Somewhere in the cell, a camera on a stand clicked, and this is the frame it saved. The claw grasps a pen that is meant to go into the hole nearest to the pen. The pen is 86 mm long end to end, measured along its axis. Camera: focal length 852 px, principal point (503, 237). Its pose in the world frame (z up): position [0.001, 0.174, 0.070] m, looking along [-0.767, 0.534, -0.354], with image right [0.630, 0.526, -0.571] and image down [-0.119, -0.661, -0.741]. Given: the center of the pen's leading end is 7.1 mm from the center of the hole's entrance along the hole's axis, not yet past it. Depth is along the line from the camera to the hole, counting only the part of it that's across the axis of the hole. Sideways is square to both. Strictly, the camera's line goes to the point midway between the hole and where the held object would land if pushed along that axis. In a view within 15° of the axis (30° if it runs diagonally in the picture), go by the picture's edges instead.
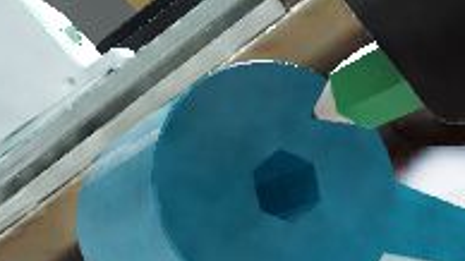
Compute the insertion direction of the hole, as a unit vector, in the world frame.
[-1.00, 0.00, 0.00]
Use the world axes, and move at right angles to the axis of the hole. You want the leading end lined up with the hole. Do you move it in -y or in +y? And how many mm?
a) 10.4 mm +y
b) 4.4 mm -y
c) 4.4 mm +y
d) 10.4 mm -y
b
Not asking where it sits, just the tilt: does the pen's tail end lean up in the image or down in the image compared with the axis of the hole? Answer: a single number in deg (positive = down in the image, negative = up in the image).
0
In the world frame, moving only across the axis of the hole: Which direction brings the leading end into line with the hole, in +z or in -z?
-z
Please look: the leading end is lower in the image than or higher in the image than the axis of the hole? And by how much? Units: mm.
6.1 mm higher
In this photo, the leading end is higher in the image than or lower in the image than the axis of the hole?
higher
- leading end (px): (311, 116)
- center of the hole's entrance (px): (287, 186)
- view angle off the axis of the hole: 27°
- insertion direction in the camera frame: [-0.63, 0.12, 0.77]
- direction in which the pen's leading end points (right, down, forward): [-0.63, 0.12, 0.77]
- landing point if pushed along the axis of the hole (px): (283, 130)
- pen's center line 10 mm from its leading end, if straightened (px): (355, 94)
